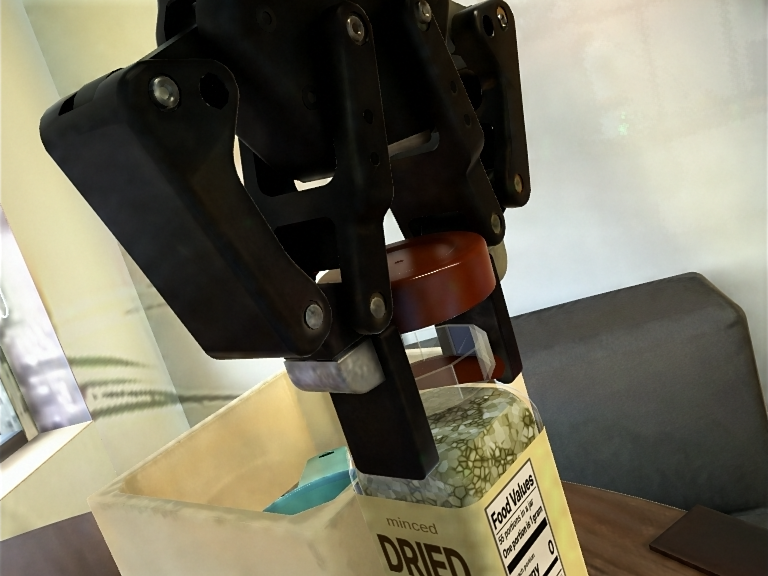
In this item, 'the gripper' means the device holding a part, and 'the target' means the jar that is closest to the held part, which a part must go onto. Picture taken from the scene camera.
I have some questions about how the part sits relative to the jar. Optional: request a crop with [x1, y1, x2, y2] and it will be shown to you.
[270, 130, 630, 490]
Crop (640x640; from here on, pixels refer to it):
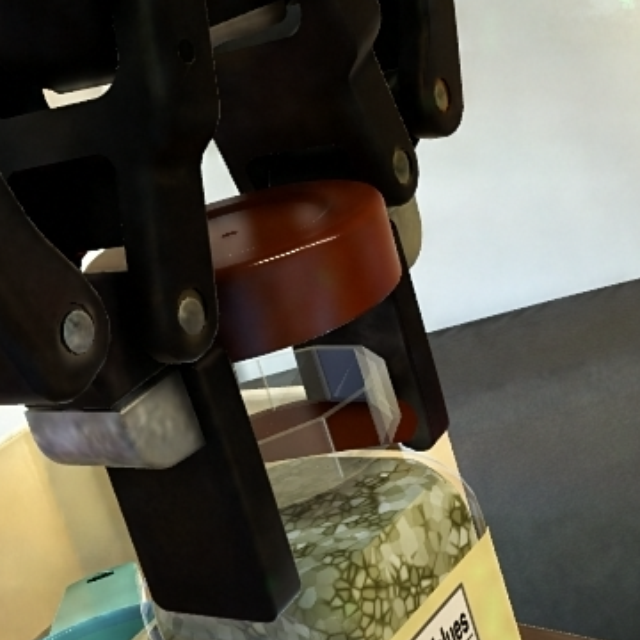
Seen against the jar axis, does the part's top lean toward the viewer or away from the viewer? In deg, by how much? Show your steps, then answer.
Bottom at [250, 308]
10 mm back along its center line: [231, 243]
If it were straight, that would be at [228, 243]
The difference has a component of 0.6 px toward the viewer
At about 1.36 px/mm, that's 0.6 / 1.36 = 0.4 mm
Its top leans asin(0.4 / 10) = 2° that way, so its bottom points away from the viewer
So: 2° toward
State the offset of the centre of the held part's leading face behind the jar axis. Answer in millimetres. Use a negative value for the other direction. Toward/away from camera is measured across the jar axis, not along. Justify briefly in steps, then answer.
Bottom at [250, 308], jar at [256, 397]
Gap along the axis ≈ 14.0 mm
Pushed straight on, it lands at [279, 396]
Its miss has a component of 6.5 px toward the viewer
Scale that way ≈ 2.14 px/mm
Offset = 6.5 / 2.14 = 3.0 mm
So: -3.0
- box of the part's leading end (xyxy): [102, 252, 402, 375]
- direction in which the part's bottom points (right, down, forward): [0.28, 0.92, 0.26]
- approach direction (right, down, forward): [0.32, 0.92, 0.21]
